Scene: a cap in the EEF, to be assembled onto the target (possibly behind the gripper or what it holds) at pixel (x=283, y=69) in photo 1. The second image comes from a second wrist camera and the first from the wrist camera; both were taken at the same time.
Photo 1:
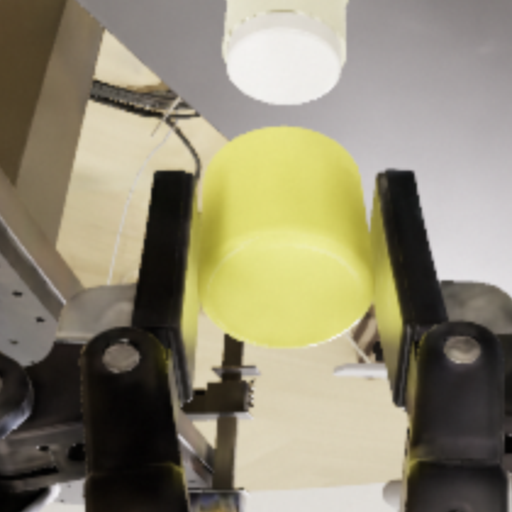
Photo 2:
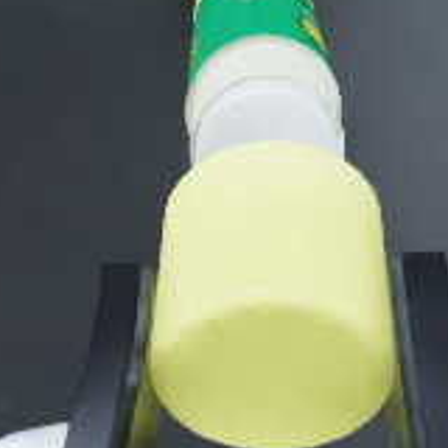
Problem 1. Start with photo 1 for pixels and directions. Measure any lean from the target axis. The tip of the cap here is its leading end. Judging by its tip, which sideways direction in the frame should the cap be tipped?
Right

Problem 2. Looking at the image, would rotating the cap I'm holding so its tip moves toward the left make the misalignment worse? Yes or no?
Yes

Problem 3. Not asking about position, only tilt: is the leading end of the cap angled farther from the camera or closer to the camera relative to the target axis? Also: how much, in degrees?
Farther, 16.3 deg

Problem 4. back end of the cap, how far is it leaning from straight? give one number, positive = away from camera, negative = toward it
-16.3°

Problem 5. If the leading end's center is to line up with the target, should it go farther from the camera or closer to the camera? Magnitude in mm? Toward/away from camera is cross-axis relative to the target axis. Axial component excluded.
Closer, 2 mm

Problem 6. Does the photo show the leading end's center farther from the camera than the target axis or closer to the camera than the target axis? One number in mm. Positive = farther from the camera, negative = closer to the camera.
2
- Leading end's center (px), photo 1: (282, 189)
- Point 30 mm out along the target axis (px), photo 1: (279, 185)
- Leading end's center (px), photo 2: (271, 227)
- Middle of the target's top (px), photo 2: (267, 160)
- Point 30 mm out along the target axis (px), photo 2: (275, 237)
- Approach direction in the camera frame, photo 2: [0.04, -0.51, 0.86]
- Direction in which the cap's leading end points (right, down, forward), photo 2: [0.07, -0.73, 0.68]
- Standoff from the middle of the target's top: 30 mm
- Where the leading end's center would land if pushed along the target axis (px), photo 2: (264, 152)
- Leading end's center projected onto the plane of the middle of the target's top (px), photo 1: (286, 74)
